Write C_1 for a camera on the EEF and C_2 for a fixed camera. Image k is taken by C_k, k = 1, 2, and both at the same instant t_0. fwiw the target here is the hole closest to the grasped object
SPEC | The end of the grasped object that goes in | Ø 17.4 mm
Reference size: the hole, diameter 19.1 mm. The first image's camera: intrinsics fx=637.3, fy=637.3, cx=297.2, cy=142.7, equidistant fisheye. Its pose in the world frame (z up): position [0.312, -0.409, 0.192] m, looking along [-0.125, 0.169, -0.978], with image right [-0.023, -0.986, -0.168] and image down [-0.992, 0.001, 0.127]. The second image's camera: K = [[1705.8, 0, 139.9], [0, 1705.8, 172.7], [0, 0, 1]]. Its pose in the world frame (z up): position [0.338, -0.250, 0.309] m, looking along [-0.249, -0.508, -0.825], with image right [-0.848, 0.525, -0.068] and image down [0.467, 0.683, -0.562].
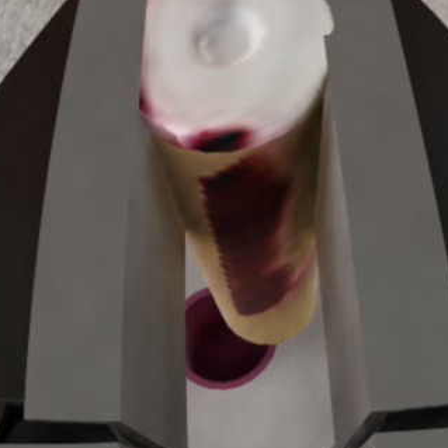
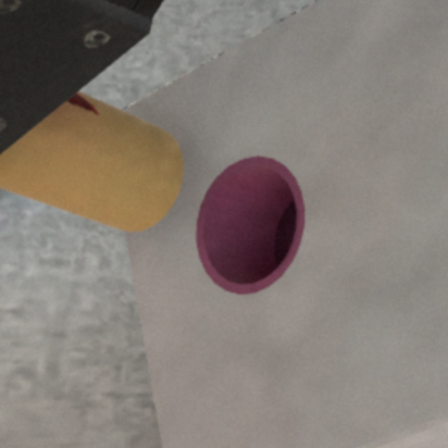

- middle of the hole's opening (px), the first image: x=222, y=335
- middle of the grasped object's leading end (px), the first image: x=267, y=298
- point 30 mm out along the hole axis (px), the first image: x=197, y=276
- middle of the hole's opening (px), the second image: x=249, y=224
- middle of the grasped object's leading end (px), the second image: x=141, y=179
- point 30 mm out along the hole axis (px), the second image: x=118, y=193
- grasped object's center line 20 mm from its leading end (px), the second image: x=54, y=145
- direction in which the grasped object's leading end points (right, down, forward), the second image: [0.64, 0.25, 0.72]
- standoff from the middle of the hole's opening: 16.0 mm
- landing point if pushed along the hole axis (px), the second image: x=209, y=195
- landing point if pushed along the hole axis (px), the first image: x=273, y=327
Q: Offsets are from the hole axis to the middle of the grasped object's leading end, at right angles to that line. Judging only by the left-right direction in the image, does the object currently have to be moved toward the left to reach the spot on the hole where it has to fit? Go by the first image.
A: Yes
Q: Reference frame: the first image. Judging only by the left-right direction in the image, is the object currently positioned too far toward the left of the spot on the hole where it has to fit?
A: No
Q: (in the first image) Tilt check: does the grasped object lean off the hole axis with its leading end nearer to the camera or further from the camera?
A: further
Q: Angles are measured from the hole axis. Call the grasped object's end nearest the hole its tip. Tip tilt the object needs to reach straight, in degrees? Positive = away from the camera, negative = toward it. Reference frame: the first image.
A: -5°
